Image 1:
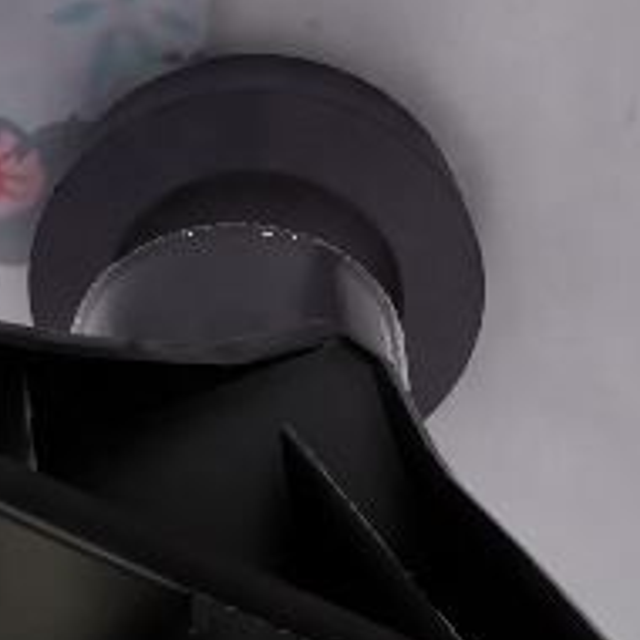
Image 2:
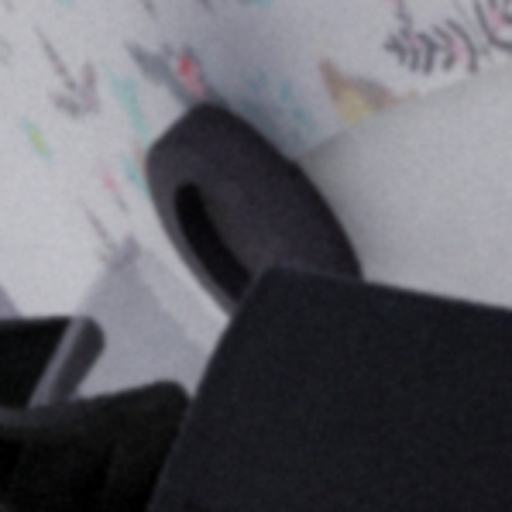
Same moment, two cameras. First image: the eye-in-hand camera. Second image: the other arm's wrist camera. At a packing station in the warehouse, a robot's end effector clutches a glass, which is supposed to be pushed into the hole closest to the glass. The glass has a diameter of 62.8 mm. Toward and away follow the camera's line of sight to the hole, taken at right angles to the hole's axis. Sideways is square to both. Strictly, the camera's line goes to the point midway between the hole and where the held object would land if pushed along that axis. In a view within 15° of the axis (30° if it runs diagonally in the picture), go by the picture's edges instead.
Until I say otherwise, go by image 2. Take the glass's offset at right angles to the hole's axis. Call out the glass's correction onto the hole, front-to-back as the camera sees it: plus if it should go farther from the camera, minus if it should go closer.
+7.8 mm
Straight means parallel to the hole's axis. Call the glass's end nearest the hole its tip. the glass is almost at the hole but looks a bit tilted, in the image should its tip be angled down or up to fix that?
its tip should be angled down.
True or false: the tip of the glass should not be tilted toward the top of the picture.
True
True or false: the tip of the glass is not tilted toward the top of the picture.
False
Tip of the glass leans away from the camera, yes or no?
No
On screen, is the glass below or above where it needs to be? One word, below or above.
above
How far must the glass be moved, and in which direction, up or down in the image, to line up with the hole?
2.2 mm down
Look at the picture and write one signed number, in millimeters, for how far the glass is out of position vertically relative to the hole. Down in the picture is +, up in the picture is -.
-2.2 mm
